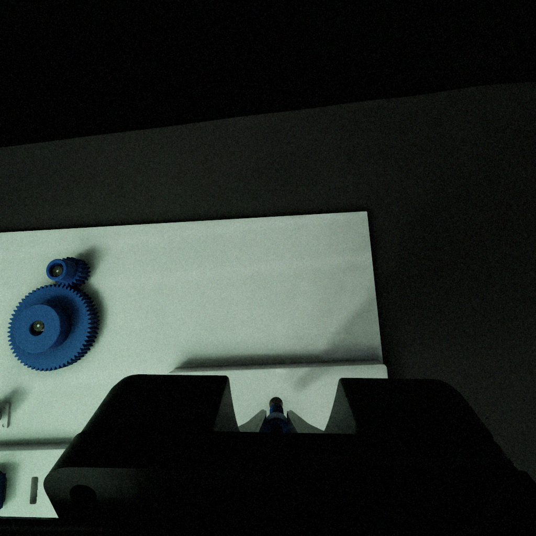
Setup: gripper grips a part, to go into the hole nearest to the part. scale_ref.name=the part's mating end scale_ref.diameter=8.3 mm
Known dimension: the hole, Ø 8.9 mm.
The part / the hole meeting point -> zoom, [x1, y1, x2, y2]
[230, 360, 330, 460]
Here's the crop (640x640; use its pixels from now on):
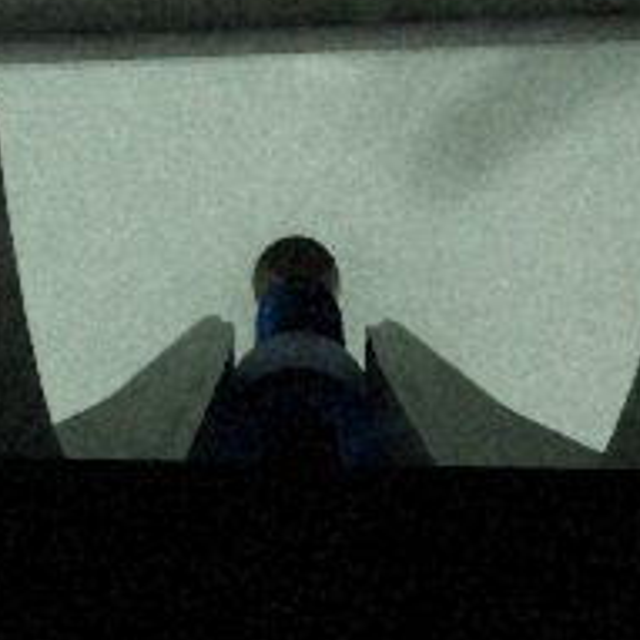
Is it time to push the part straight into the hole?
Not yet. Move the part 2.1 mm further from the camera. Then slide it straight in.
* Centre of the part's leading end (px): (298, 321)
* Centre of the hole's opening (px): (296, 282)
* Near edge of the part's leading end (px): (300, 274)
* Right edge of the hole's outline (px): (340, 284)
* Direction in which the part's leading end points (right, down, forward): [0.04, 0.15, 0.99]
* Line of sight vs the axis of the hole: 18°
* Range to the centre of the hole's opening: 20.4 cm
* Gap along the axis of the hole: 17.6 mm
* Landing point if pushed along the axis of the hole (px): (300, 260)
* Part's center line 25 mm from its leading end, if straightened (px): (295, 432)
